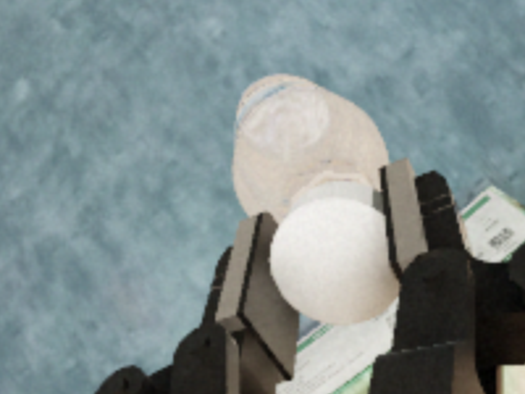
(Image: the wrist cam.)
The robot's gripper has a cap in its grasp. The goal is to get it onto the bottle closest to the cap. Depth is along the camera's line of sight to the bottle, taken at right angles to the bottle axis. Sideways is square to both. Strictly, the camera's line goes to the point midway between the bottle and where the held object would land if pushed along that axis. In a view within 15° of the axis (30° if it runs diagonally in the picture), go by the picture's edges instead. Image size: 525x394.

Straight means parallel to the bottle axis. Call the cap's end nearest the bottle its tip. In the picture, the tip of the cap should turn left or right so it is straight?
left
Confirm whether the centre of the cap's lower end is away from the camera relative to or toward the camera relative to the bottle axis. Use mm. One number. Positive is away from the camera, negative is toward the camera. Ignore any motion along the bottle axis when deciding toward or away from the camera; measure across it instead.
3.6
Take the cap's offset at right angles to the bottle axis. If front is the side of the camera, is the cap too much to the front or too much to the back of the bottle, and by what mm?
Too much to the back, 3.6 mm.
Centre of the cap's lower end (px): x=344, y=242
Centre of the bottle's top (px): x=337, y=218
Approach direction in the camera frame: [-0.05, -0.19, 0.98]
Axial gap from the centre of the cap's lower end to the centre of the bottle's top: 8.1 mm
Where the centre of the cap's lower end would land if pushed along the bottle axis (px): x=339, y=232
